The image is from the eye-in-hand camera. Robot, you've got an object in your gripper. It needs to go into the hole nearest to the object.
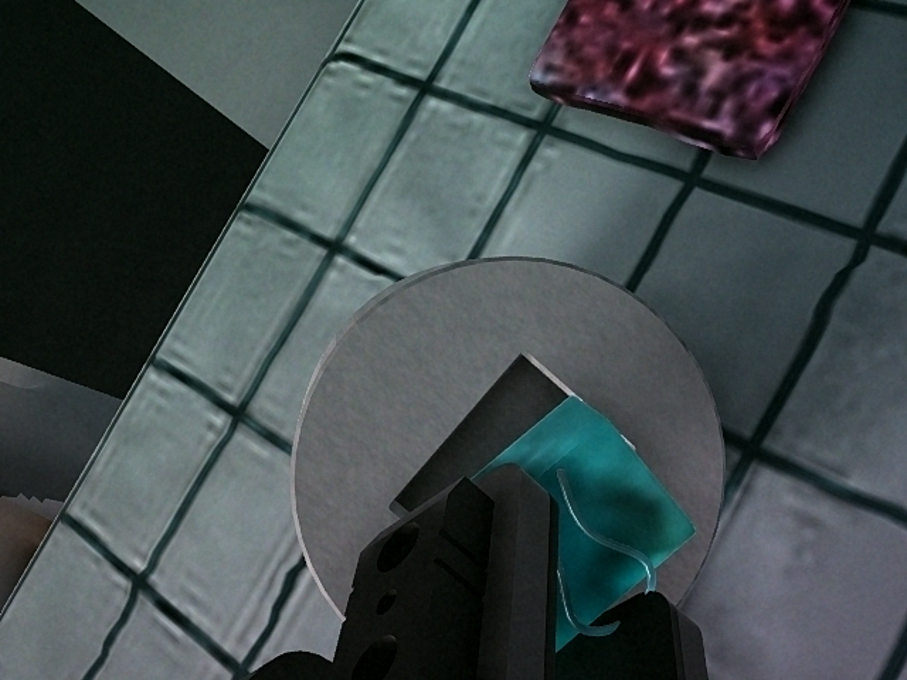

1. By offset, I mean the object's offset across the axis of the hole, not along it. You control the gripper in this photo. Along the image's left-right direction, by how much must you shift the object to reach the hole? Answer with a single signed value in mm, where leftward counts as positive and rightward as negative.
+1 mm
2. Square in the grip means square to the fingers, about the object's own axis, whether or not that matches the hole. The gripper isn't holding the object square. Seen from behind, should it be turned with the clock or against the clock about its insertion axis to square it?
It should be turned against the clock.
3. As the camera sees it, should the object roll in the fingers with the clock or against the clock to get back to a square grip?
against the clock
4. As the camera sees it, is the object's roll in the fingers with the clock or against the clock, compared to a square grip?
with the clock
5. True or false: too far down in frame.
True
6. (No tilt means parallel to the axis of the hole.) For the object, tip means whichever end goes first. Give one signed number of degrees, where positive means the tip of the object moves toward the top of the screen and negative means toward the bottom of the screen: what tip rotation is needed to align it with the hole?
-7
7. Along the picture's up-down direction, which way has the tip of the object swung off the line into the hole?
Upward
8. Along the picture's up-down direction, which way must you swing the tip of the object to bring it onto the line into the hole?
Downward
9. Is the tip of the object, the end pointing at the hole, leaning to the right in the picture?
No
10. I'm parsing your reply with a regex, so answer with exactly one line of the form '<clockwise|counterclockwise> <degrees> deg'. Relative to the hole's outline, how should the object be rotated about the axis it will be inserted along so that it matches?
counterclockwise 10 deg
